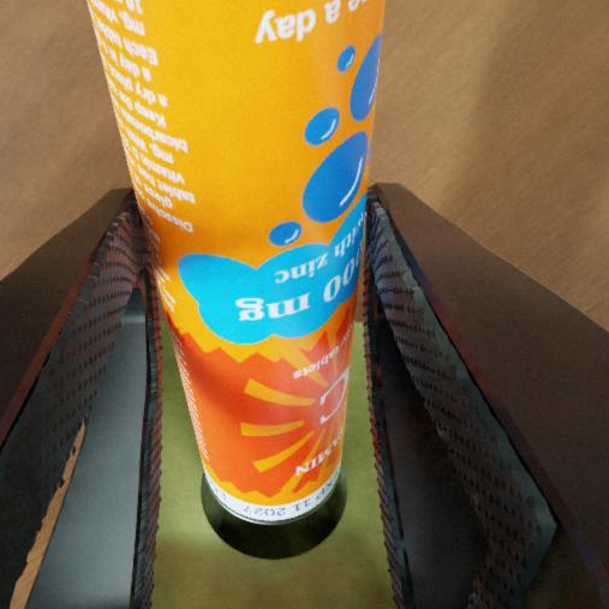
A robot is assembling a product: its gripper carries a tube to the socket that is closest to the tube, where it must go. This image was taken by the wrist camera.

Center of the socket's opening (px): (274, 486)
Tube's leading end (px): (272, 459)
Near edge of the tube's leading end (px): (277, 525)
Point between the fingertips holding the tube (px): (256, 249)
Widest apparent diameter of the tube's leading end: 139 px
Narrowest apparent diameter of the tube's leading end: 126 px
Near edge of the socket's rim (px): (279, 559)
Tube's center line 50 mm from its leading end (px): (261, 308)
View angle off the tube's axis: 26°
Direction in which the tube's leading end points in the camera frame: [0.03, 0.57, 0.82]
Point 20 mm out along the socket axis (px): (270, 442)
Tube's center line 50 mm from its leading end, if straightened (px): (261, 314)
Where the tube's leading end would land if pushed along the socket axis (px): (272, 460)

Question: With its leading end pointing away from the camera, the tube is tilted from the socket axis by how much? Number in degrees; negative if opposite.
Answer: -1

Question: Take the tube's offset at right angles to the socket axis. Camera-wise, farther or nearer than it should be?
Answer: Farther

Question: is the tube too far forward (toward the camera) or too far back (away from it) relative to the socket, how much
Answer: too far back, 5.6 mm
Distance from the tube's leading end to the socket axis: 0.56 cm
